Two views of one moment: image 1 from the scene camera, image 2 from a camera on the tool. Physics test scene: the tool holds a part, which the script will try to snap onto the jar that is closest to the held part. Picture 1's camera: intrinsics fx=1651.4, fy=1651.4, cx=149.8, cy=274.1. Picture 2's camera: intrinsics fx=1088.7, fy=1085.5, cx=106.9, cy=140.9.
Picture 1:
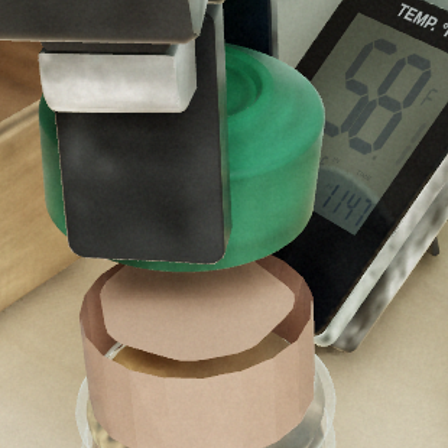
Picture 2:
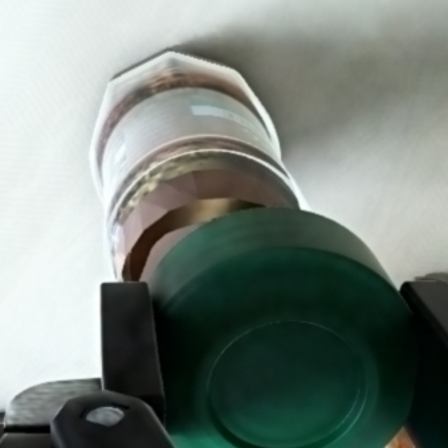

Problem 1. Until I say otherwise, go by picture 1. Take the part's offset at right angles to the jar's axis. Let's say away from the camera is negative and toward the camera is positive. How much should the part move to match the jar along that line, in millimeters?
+5.9 mm
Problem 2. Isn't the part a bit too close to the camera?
No
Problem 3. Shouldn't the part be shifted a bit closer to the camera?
Yes
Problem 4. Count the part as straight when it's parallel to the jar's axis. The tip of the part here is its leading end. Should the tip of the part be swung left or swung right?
It should be swung right.
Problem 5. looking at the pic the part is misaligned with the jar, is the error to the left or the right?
to the left
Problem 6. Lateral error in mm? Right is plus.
-1.0 mm
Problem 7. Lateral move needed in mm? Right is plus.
1.0 mm
